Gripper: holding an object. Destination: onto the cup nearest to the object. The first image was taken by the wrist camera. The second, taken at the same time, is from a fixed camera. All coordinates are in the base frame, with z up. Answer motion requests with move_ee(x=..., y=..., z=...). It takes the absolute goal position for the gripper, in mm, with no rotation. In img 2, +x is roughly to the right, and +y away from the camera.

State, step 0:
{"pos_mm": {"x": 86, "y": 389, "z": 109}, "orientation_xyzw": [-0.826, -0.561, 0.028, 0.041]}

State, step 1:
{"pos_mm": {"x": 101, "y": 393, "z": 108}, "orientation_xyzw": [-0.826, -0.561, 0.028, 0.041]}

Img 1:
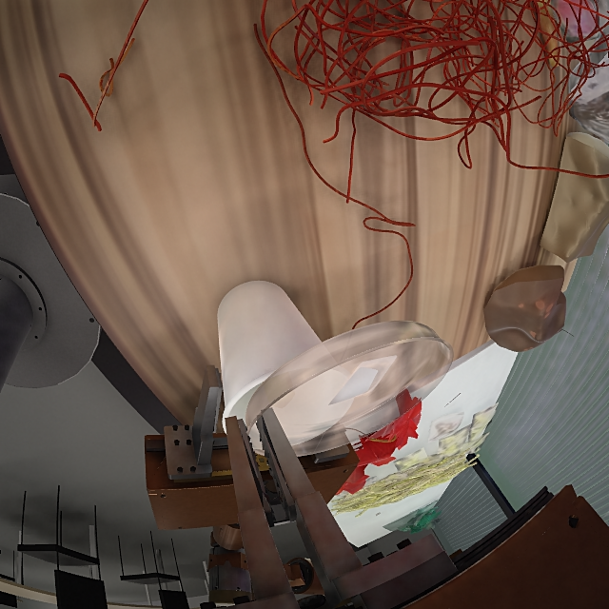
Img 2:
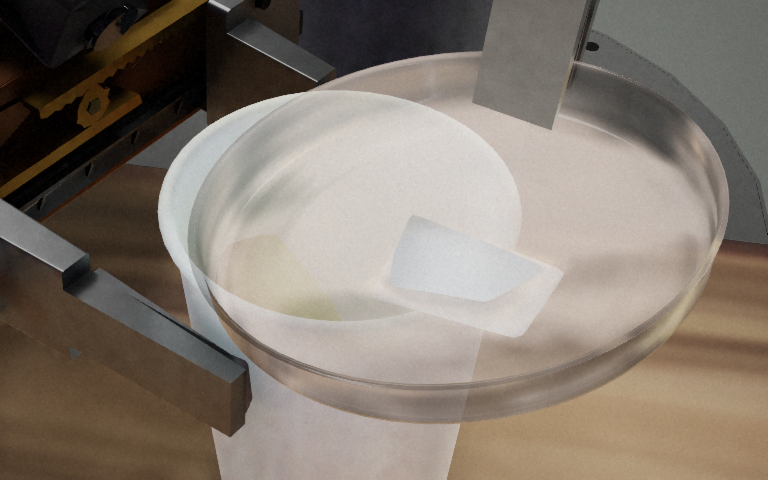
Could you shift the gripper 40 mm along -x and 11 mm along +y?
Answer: move_ee(x=61, y=404, z=108)
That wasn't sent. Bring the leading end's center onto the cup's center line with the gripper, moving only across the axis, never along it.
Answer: move_ee(x=81, y=421, z=108)
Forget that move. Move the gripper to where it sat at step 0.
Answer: move_ee(x=86, y=389, z=109)
